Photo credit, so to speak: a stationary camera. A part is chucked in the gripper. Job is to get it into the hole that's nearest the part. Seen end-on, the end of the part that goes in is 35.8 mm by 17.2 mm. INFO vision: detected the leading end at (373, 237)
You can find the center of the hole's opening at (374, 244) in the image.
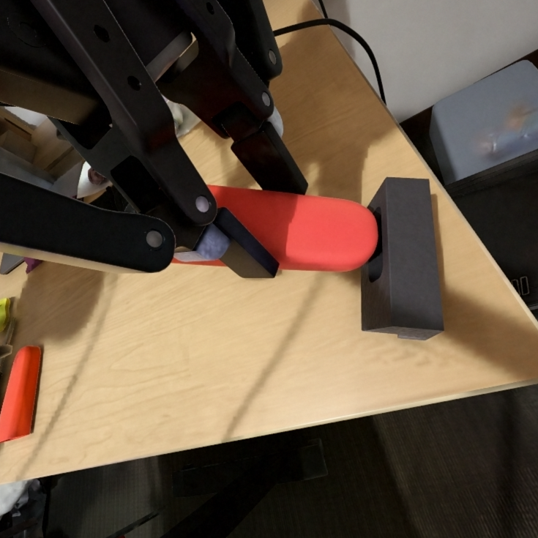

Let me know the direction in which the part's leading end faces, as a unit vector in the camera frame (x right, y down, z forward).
[0.99, 0.09, -0.06]
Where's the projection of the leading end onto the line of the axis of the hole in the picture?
(370, 244)
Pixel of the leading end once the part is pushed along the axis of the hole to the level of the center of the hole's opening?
(378, 238)
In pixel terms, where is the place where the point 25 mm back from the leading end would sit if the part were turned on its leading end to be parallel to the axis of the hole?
(322, 234)
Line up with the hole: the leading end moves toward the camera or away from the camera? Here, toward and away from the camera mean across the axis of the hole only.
away
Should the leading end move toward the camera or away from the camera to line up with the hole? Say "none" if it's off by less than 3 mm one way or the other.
away
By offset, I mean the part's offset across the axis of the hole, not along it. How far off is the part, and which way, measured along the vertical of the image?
3 mm toward the top
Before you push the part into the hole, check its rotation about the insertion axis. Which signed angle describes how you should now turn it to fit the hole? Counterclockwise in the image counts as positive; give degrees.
-4.7°
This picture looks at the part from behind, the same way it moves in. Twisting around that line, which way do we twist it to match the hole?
Clockwise.
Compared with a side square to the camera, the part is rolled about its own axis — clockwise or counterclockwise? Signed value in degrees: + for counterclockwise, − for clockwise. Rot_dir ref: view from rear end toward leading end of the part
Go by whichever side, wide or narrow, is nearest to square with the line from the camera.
30.2
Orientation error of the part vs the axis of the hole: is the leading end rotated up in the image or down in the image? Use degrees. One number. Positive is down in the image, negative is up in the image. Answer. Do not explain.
0.7
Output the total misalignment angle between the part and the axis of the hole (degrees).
0.7
